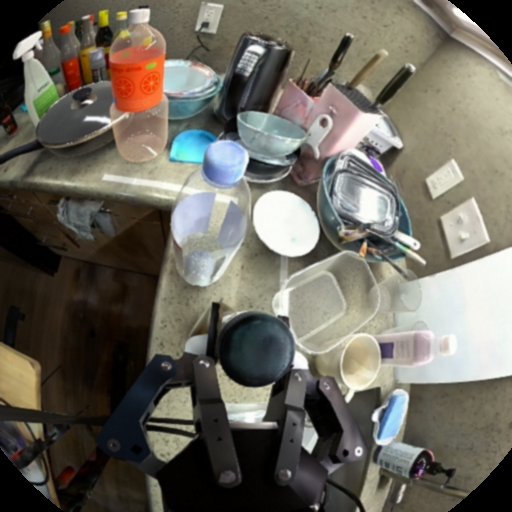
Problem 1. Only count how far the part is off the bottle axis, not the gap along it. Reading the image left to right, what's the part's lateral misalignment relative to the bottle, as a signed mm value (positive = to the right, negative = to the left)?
-2.8 mm
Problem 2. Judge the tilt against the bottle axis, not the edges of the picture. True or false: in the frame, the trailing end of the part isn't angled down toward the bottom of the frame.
False
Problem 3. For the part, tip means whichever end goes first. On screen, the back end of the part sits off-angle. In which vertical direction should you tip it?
Up
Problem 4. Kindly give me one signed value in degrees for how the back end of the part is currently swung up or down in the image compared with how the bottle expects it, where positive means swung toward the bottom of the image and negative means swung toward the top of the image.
+13°
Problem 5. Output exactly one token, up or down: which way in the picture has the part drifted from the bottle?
down
